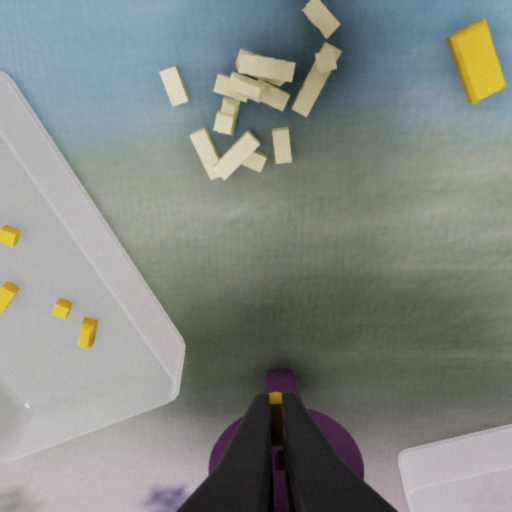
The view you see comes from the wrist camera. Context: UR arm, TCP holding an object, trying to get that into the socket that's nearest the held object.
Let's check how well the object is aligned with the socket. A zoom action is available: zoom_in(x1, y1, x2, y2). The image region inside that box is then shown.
zoom_in(200, 342, 370, 512)
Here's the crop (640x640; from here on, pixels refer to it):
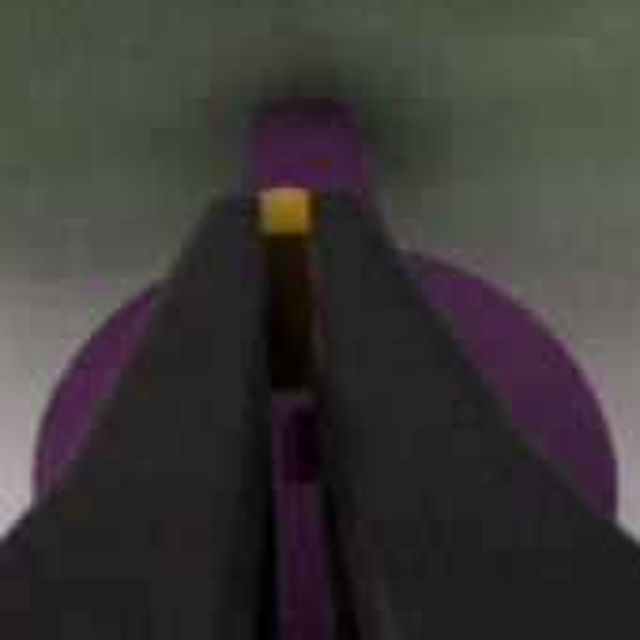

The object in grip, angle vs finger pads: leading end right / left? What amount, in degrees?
0°

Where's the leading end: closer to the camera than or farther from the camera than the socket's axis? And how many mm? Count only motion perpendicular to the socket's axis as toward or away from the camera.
closer, 5.2 mm

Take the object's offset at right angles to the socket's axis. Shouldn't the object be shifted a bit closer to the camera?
No

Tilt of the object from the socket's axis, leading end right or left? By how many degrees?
0°

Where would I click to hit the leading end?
(290, 361)

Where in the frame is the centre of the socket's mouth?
(321, 444)

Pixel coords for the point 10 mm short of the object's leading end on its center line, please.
(284, 233)

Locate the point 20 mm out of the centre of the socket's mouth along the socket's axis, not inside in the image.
(313, 213)

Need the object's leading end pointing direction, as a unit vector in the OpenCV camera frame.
[0.05, 0.90, 0.42]

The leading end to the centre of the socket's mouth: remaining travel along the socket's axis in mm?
13.1 mm

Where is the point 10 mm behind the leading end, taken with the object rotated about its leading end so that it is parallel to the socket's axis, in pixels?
(284, 235)

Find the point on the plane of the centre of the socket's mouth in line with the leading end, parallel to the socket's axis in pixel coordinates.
(296, 510)
